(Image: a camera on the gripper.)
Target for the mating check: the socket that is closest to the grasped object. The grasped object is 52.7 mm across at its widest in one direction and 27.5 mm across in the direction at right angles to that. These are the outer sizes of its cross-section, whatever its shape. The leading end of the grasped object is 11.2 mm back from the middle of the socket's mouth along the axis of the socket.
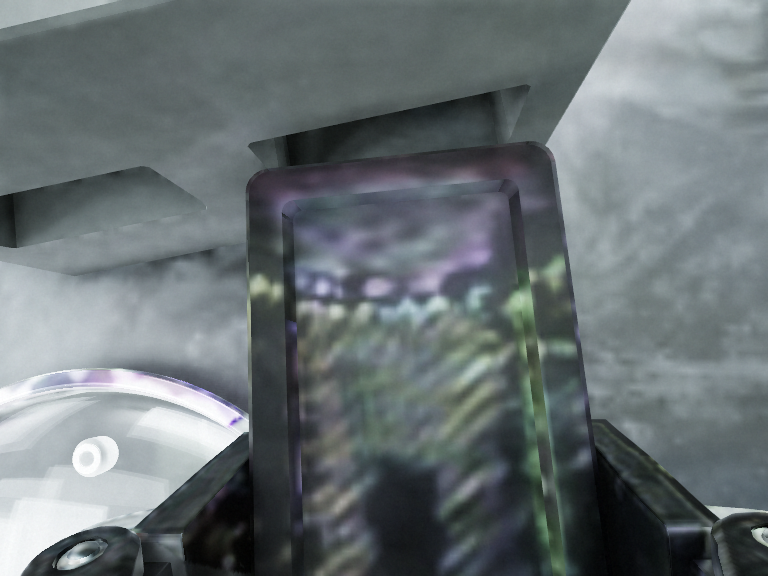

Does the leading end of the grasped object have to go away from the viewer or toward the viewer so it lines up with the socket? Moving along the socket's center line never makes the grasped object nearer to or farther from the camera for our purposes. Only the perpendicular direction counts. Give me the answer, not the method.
away
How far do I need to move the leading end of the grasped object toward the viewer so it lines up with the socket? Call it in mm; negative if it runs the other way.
-7.3
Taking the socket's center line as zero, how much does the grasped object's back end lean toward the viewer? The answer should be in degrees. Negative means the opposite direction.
3
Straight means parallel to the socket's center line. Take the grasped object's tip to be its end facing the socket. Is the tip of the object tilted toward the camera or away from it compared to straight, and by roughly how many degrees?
Away from the camera, 3°
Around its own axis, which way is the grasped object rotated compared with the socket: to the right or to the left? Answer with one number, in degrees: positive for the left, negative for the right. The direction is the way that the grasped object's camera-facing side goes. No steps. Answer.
0
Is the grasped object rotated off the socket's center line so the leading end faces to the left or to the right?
right
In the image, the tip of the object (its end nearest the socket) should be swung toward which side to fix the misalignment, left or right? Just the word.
left
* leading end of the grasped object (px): [399, 183]
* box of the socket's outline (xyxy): [245, 82, 532, 192]
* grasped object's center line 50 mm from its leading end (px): [419, 448]
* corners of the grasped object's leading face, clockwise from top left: [248, 167], [548, 136], [518, 196], [293, 217]
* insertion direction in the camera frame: [-0.18, -0.97, 0.14]
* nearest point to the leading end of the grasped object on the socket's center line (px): [400, 195]
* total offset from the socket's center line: 7.3 mm
